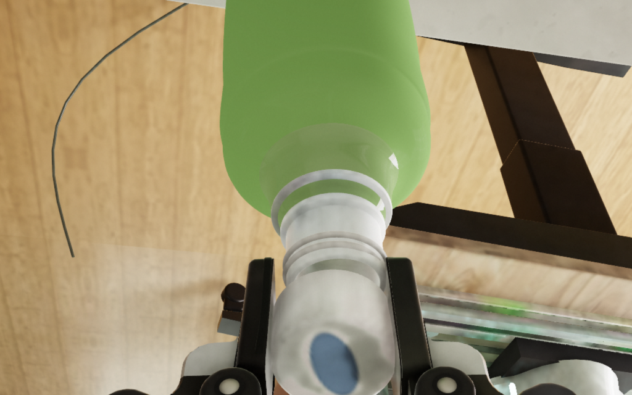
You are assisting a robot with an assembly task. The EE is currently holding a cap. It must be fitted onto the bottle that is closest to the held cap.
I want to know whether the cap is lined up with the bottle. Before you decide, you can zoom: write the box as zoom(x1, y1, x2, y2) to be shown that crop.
zoom(220, 170, 410, 360)
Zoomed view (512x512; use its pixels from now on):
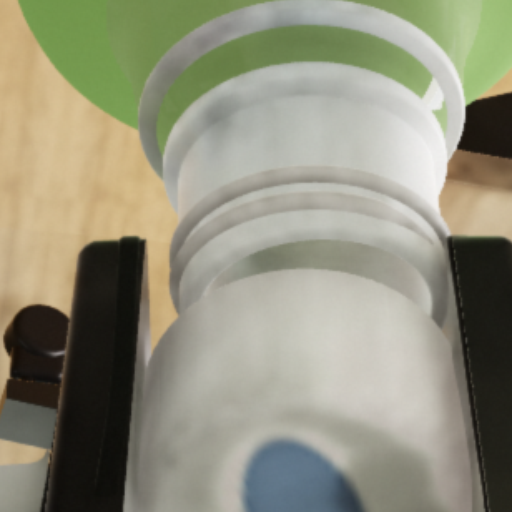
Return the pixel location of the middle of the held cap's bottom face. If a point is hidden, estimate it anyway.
[302, 397]
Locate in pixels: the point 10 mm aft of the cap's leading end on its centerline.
[305, 470]
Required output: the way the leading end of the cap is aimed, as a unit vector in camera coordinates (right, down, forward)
[-0.01, -0.50, 0.87]
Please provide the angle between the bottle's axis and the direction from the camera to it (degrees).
53.0°
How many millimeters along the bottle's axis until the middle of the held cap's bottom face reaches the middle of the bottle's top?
6.0 mm
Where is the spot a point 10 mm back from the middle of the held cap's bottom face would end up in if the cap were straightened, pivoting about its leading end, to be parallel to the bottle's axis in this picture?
[306, 489]
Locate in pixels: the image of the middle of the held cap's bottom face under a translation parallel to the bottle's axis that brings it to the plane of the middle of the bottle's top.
[299, 345]
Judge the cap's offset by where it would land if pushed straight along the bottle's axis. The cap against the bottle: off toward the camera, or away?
away
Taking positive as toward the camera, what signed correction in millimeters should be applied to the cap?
+4.4 mm
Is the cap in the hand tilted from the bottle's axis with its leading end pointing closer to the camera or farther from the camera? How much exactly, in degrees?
Farther, 15.4°
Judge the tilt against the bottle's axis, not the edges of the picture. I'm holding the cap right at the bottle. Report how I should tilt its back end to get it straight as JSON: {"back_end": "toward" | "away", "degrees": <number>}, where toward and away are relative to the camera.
{"back_end": "away", "degrees": 15.4}
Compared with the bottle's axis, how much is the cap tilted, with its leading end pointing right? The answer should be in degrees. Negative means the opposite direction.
0.1
